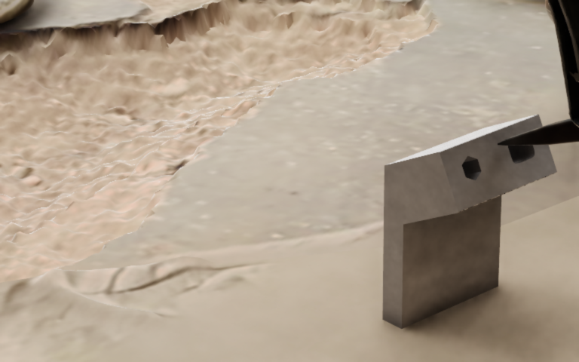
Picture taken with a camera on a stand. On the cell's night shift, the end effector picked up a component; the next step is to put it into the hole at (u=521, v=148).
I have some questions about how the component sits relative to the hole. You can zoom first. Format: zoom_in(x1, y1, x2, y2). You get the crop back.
zoom_in(410, 90, 570, 250)
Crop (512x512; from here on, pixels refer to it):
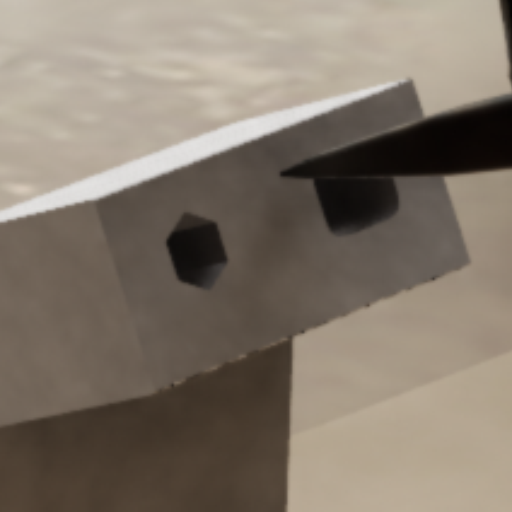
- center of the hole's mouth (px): (356, 189)
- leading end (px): (299, 166)
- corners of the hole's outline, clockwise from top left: (307, 164), (379, 136), (404, 213), (332, 241)
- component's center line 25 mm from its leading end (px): (482, 135)
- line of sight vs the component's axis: 43°
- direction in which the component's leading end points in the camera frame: [-0.59, 0.10, 0.80]
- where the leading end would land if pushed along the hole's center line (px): (288, 169)
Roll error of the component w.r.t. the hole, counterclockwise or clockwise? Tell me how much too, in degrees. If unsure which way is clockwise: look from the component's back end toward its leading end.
counterclockwise, 1°
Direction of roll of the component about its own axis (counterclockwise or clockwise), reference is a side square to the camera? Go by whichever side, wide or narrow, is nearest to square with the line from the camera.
counterclockwise
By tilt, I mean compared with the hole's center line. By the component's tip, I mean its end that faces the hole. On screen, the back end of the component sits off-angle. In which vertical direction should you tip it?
Up
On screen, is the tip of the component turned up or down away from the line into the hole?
up
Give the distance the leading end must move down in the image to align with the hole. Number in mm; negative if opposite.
+3.3
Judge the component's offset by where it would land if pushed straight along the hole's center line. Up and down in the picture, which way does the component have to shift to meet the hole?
Down
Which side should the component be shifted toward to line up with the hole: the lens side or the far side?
the far side
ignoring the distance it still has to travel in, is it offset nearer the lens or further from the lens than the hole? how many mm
nearer the lens, 8.0 mm
